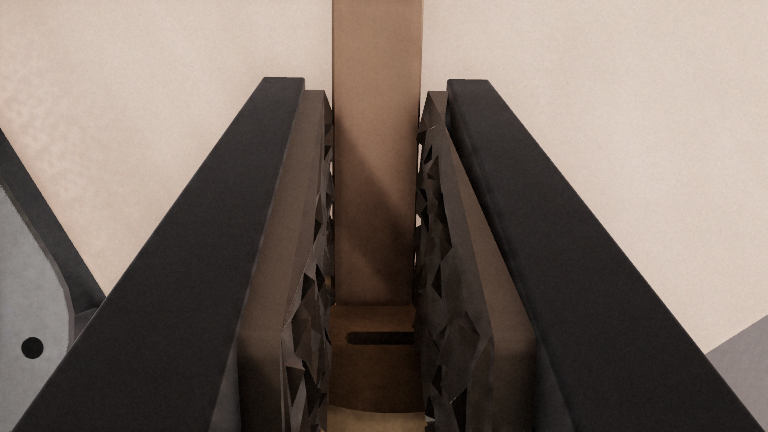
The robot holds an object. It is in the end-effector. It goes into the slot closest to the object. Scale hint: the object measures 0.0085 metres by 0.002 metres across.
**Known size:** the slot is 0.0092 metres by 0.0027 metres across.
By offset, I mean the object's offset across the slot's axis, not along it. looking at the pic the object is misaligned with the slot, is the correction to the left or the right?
to the right
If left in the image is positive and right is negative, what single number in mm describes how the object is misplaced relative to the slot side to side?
+1.8 mm
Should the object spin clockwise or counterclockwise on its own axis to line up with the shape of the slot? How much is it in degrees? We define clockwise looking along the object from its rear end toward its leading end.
1.0° clockwise
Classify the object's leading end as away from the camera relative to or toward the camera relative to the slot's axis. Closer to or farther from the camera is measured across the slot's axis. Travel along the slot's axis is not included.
away
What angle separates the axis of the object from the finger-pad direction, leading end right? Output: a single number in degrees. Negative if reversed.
0.0
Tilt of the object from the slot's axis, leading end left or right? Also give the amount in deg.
0.2° right
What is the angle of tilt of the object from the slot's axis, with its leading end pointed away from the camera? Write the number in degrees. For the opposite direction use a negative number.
-1.2
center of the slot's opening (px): (389, 338)
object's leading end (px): (372, 304)
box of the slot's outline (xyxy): [345, 331, 433, 344]
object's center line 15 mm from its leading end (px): (375, 168)
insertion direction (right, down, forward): [-0.02, 0.93, 0.37]
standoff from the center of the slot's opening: 2.8 mm
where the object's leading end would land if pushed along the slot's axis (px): (372, 327)
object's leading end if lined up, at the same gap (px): (389, 314)
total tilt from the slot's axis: 1.2°
